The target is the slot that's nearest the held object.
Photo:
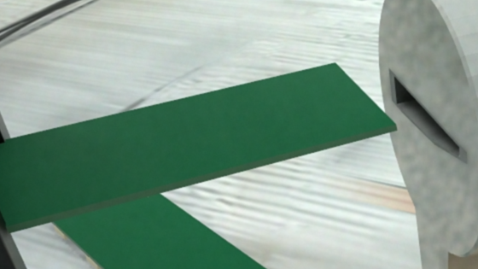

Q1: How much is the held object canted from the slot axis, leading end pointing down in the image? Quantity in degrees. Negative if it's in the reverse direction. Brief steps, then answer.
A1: Leading end at (365, 98)
50 mm back along its center line: (94, 165)
If it were straight, that would be at (94, 160)
The difference has a component of 5.7 px down in the image
At about 5.89 px/mm, that's 5.7 / 5.89 = 1.0 mm
Its rear end leans asin(1.0 / 50) = 1° that way, so its leading end points up in the image
Answer: -1
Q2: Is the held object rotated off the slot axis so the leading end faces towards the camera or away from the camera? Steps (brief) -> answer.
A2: Leading end at (365, 98)
50 mm back along its center line: (94, 165)
If it were straight, that would be at (94, 160)
The difference has a component of 1.8 px towards the camera
At about 0.7 px/mm, that's 1.8 / 0.7 = 2.6 mm
Its rear end leans asin(2.6 / 50) = 3° that way, so its leading end points away from the camera
Answer: Away
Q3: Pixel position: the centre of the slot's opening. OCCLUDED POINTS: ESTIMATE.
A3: (424, 122)
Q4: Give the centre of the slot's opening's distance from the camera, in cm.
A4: 14.5 cm
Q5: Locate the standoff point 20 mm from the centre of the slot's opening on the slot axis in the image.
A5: (325, 146)
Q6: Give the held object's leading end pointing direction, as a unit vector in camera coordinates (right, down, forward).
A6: [0.92, -0.28, 0.26]
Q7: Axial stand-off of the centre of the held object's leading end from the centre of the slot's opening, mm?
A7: 10.4 mm
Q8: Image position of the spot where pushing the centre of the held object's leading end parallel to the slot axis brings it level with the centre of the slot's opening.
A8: (416, 86)
